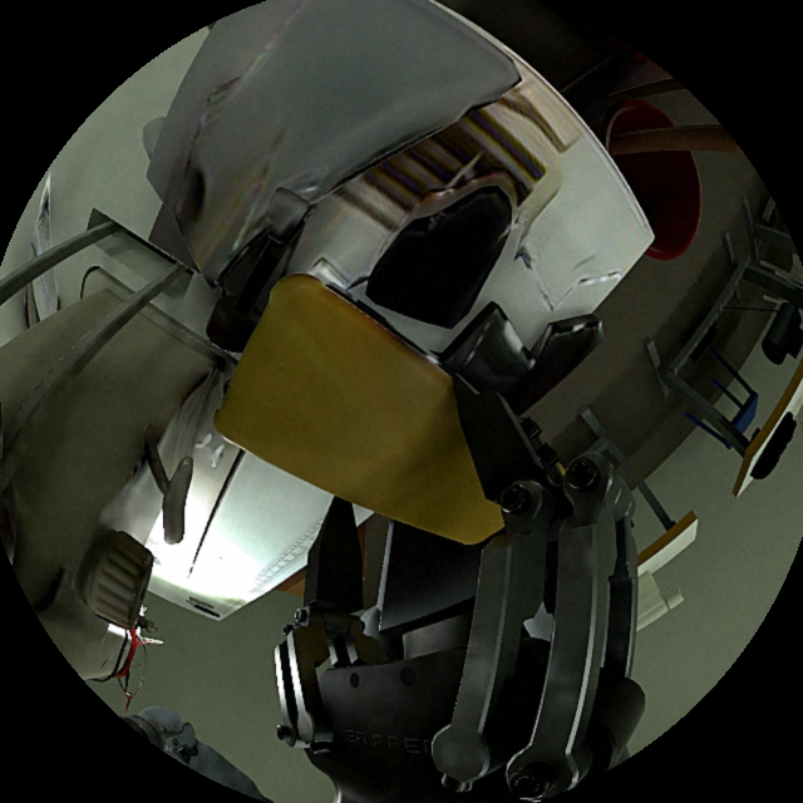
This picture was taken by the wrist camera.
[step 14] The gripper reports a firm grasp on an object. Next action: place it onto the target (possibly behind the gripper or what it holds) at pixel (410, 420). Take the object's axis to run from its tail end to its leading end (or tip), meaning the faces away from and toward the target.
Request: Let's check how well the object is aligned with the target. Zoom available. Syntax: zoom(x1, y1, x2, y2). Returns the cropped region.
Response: zoom(110, 80, 600, 570)
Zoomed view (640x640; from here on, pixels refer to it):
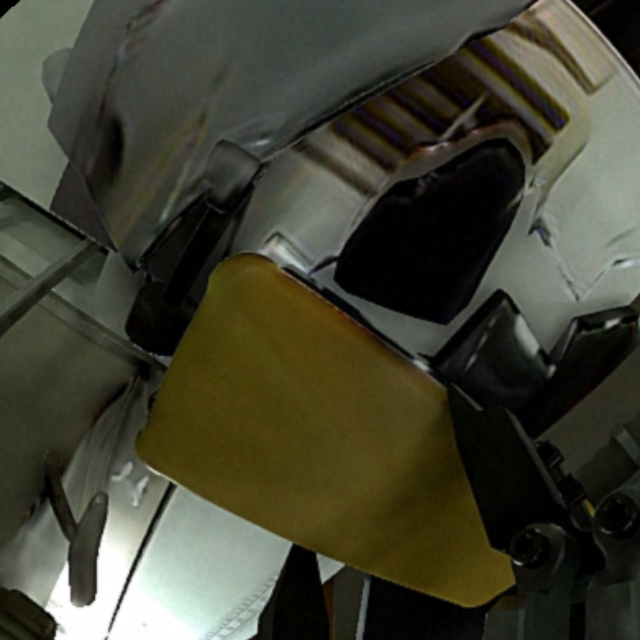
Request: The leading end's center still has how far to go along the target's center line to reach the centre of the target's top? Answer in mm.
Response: 32.3 mm
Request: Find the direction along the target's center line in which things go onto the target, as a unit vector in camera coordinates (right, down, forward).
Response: [-0.08, -0.55, 0.83]
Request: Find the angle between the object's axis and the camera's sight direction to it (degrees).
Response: 44 degrees
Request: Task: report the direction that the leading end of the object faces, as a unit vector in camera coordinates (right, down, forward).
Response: [-0.07, -0.55, 0.83]
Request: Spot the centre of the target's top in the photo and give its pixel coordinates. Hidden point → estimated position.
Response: (392, 444)
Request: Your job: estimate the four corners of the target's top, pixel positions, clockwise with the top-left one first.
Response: (274, 257), (557, 469), (458, 549), (185, 408)
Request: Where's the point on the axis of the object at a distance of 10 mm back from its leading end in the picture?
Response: (400, 506)
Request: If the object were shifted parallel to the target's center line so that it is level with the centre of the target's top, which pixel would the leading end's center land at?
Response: (388, 431)
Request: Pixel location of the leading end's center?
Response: (397, 485)
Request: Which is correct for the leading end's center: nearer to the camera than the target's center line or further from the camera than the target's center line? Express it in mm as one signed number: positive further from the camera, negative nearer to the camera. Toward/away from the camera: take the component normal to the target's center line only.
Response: -6.9
